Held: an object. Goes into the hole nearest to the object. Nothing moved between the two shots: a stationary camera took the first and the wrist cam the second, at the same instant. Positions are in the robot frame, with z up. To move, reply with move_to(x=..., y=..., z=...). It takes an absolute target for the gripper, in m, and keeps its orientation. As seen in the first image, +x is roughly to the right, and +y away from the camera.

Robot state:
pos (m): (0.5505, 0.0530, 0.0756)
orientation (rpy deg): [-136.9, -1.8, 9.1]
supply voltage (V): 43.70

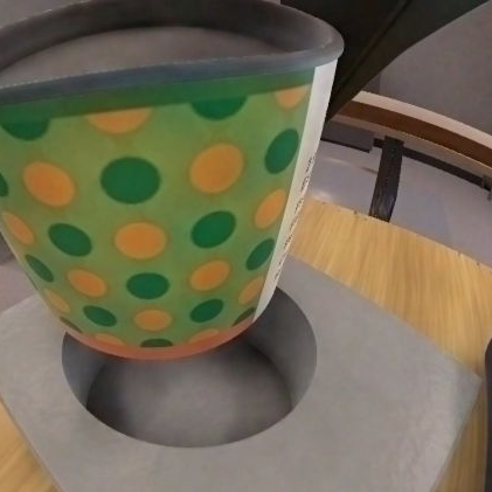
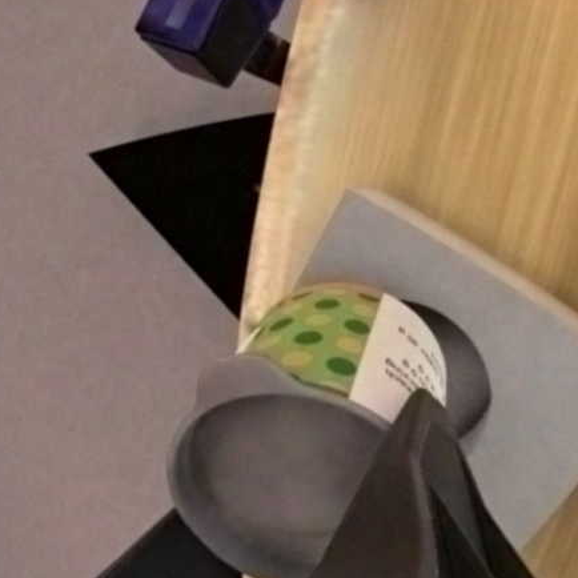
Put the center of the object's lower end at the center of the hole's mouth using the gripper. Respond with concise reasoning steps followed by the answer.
Now at (0.5505, 0.0530, 0.0756)
Move by (0.0074, -0.0135, -0.0151)
x: 0.5505 + 0.0074 = 0.5579
y: 0.0530 - 0.0135 = 0.0395
z: 0.0756 - 0.0151 = 0.0605
=> move_to(x=0.5579, y=0.0395, z=0.0605)
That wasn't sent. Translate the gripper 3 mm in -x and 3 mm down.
move_to(x=0.5475, y=0.0530, z=0.0726)
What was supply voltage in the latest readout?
43.70 V
